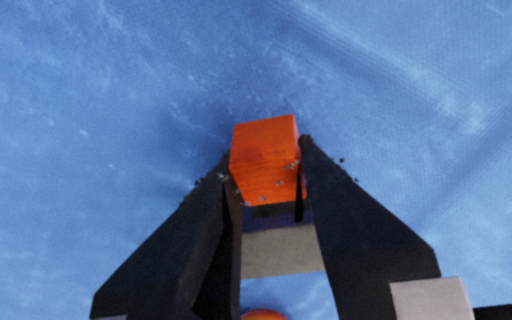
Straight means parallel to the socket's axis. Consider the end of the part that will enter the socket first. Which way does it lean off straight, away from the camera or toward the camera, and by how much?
Away from the camera, 12°

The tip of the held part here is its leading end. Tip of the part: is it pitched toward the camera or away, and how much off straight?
Away, 12°

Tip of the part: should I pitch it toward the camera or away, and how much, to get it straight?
Toward, 12°

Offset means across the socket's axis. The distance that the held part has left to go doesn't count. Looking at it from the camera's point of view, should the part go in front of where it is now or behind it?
behind

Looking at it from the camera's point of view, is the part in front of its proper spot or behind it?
front

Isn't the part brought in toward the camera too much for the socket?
Yes

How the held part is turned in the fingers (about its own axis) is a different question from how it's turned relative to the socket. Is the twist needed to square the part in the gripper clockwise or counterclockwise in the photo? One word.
counterclockwise

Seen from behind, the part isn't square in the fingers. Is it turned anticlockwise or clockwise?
clockwise
